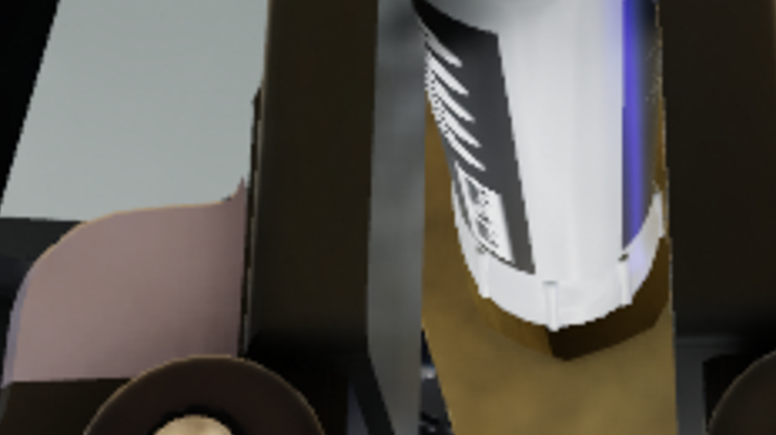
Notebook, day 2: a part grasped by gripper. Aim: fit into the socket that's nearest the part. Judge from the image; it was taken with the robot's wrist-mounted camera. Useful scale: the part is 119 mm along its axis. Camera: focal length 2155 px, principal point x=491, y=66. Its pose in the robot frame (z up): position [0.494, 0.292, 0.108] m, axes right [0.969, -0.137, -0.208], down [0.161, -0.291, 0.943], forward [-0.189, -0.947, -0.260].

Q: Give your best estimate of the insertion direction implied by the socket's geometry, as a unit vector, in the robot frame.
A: [0.13, -0.99, 0.00]

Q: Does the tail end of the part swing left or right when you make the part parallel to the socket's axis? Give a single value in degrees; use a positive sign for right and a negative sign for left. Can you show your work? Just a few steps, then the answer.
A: Leading end at x=559, y=229
50 mm back along its center line: x=544, y=63
If it were straight, that would be at x=401, y=66
The difference has a component of 139.1 px right
At about 13.03 px/mm, that's 139.1 / 13.03 = 10.7 mm
Its tail end leans asin(10.7 / 50) = 12° that way, so its leading end points left
So: -12

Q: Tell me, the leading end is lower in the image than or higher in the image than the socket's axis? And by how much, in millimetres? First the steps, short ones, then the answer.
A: Leading end at x=559, y=229, socket at x=573, y=240
Gap along the axis ≈ 6.6 mm
Pushed straight in, it lands at x=575, y=245
Its miss has a component of 4.5 px down in the image
Scale that way ≈ 9.88 px/mm
Offset = 4.5 / 9.88 = 0.5 mm
So: Lower, 0.5 mm

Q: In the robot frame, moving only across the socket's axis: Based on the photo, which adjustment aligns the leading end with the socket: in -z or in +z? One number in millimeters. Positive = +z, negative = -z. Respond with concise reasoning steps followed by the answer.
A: Move right ≈ -0.2 mm, along [0.97, 0.13, -0.22]
Move down in the image ≈ -0.5 mm, along [0.21, 0.03, 0.98]
z: -0.2 × -0.22 + -0.5 × 0.98 = -0.4 mm
So: -0.4

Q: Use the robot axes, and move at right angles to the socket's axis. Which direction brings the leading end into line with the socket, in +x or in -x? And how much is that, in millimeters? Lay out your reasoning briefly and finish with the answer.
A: Move right ≈ -0.2 mm, along [0.97, 0.13, -0.22]
Move down in the image ≈ -0.5 mm, along [0.21, 0.03, 0.98]
x: -0.2 × 0.97 + -0.5 × 0.21 = -0.3 mm
So: -x, 0.3 mm
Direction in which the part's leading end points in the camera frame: [0.05, 0.32, 0.95]
